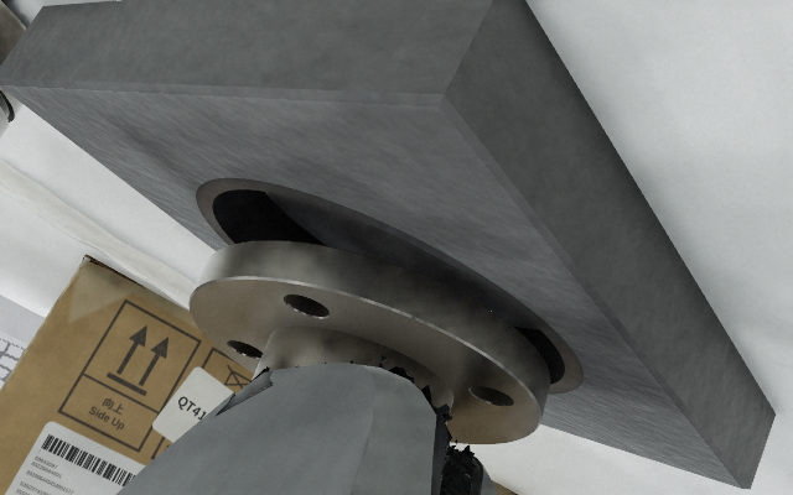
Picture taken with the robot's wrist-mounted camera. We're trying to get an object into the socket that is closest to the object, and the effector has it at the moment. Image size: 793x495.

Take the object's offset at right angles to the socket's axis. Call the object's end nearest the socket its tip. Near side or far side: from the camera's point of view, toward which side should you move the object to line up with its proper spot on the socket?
Far side
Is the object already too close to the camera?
Yes
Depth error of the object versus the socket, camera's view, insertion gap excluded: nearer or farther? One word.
nearer
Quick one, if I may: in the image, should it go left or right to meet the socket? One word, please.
left
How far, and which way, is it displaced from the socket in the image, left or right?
1.3 mm right
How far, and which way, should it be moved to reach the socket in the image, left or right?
1.3 mm left
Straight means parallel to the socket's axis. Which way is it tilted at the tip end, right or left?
left
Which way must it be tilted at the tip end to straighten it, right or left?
right
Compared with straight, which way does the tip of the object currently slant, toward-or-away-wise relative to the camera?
Away from the camera
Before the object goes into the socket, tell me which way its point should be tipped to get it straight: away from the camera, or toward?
Toward
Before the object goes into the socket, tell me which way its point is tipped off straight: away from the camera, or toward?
Away
